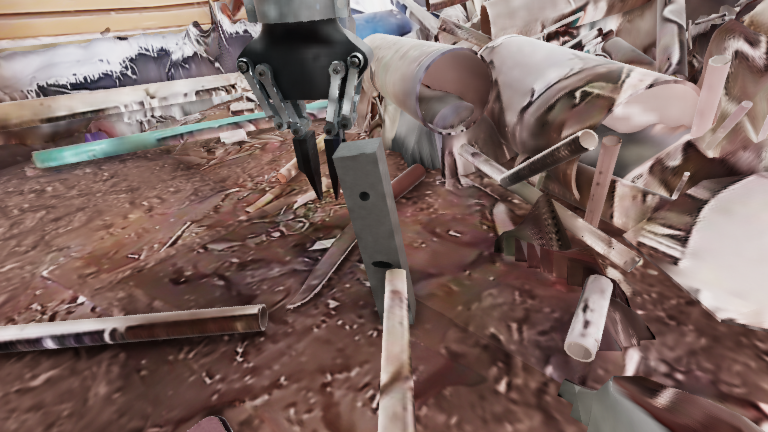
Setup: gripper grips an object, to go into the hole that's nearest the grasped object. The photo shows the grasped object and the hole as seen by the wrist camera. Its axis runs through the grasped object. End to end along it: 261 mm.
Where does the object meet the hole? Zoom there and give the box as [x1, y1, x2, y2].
[350, 230, 450, 330]
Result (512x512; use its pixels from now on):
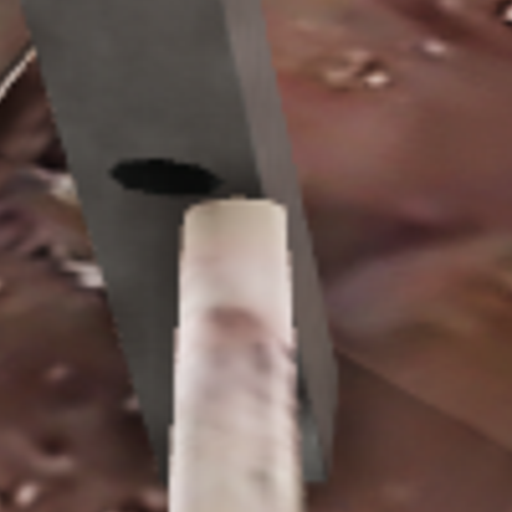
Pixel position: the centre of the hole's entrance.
[165, 178]
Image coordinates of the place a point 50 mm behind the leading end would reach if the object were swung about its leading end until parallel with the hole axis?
[186, 505]
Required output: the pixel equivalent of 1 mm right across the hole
6.9
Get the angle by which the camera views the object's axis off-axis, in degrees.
26°
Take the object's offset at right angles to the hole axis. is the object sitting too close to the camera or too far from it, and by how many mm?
too close to the camera, 4 mm
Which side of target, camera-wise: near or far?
Near.
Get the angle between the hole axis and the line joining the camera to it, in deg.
42°
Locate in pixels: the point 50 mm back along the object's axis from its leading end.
[236, 412]
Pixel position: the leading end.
[234, 211]
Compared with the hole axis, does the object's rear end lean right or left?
right
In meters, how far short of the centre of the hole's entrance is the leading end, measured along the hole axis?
0.009 m
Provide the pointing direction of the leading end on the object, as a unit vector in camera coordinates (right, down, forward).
[0.03, -0.30, 0.95]
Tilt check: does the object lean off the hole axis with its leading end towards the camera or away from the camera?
away
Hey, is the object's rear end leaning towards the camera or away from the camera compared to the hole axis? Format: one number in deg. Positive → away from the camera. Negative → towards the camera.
-17
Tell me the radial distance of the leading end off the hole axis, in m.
0.011 m
